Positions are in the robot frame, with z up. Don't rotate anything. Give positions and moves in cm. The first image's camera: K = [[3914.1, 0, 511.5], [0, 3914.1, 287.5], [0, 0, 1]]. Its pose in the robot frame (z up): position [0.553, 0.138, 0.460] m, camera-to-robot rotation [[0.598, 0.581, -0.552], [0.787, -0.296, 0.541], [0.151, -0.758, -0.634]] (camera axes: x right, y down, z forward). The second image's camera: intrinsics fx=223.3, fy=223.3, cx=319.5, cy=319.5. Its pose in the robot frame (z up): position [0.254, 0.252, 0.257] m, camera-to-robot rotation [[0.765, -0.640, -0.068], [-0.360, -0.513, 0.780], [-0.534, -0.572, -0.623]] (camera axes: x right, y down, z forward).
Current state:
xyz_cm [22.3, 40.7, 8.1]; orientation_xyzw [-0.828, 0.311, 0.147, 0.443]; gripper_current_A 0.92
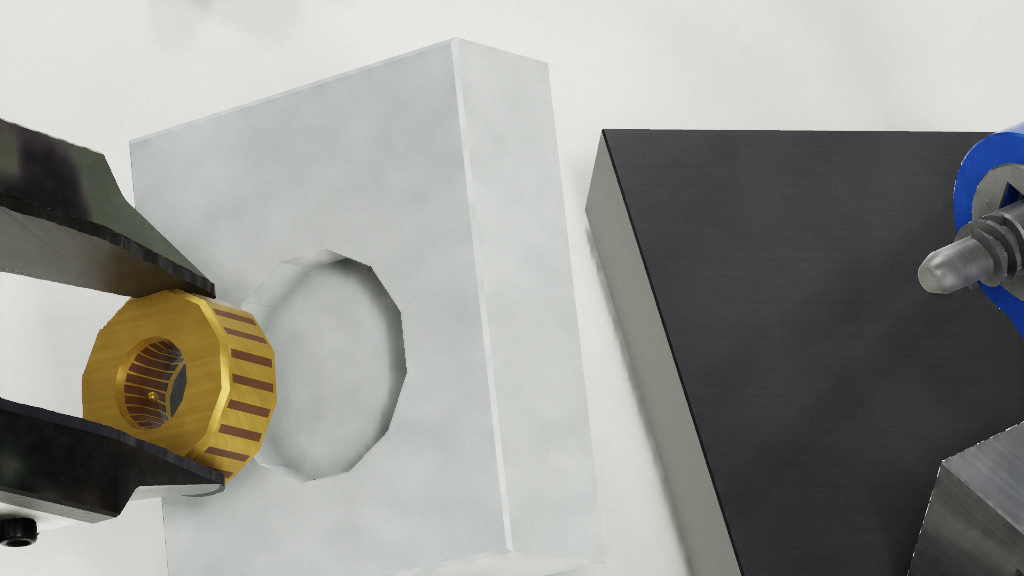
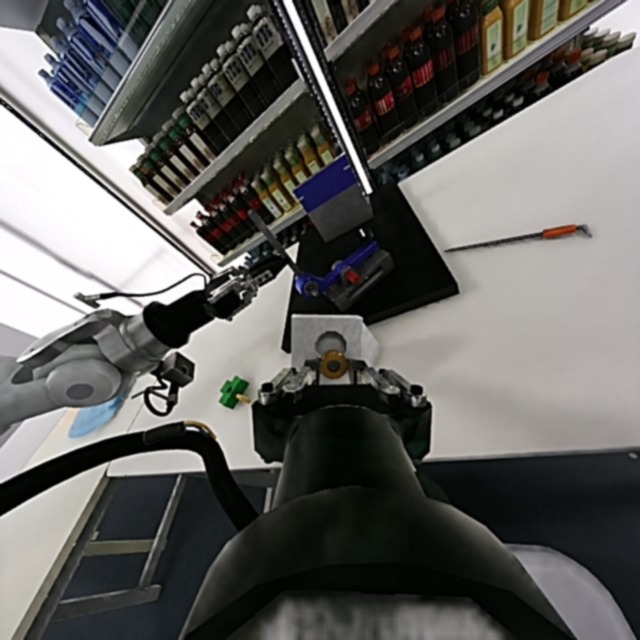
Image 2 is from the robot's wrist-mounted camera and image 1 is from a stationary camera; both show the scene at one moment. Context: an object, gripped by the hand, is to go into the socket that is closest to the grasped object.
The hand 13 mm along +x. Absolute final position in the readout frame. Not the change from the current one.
[23.6, 40.7, 8.1]
